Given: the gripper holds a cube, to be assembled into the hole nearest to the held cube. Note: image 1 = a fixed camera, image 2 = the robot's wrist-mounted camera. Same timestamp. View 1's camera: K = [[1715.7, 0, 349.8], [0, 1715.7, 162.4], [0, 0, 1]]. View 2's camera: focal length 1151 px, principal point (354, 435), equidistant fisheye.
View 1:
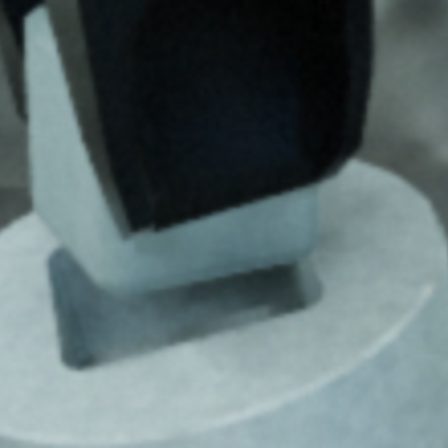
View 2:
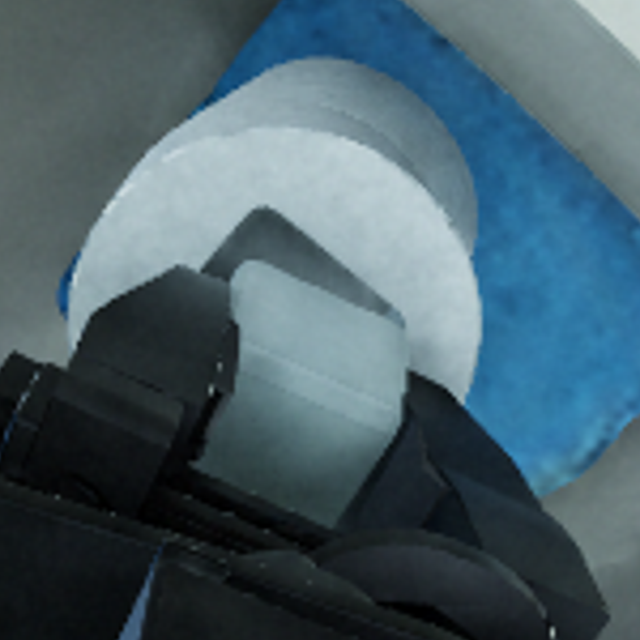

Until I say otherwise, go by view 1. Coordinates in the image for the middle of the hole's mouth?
(179, 275)

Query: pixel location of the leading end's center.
(173, 238)

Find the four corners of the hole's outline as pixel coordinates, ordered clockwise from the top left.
(44, 250), (278, 187), (329, 302), (63, 376)

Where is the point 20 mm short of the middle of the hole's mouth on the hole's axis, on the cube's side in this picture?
(136, 108)

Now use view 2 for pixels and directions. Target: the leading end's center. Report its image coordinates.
(291, 360)

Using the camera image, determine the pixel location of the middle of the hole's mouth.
(273, 335)

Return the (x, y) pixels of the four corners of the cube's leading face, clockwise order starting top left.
(246, 249), (413, 327), (333, 460), (176, 392)

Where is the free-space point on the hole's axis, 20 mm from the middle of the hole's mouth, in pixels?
(273, 387)

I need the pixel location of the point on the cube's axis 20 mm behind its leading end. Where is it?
(275, 442)

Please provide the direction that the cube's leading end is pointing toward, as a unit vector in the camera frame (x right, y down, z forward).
[0.05, -0.55, 0.83]

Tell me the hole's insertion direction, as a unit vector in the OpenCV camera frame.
[-0.06, -0.39, 0.92]

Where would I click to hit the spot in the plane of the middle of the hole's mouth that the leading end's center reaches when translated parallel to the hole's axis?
(291, 353)

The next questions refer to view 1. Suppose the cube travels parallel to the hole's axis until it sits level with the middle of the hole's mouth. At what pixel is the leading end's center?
(178, 258)

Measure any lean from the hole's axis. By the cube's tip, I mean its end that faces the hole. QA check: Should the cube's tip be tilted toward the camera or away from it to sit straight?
The tip should be tilted 2° away from the camera.

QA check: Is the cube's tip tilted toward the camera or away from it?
The tip is tilted 2° toward the camera.

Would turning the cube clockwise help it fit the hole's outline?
Yes.

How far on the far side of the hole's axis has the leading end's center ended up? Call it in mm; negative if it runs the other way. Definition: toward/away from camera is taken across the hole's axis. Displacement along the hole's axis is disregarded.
4

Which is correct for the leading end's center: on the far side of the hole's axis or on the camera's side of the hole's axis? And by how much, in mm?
far side, 4 mm

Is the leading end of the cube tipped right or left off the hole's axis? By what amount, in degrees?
left, 12°

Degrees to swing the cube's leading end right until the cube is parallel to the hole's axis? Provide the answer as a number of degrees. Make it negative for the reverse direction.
12

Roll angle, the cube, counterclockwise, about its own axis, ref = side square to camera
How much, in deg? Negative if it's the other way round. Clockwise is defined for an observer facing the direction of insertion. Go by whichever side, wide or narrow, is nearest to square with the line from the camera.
22
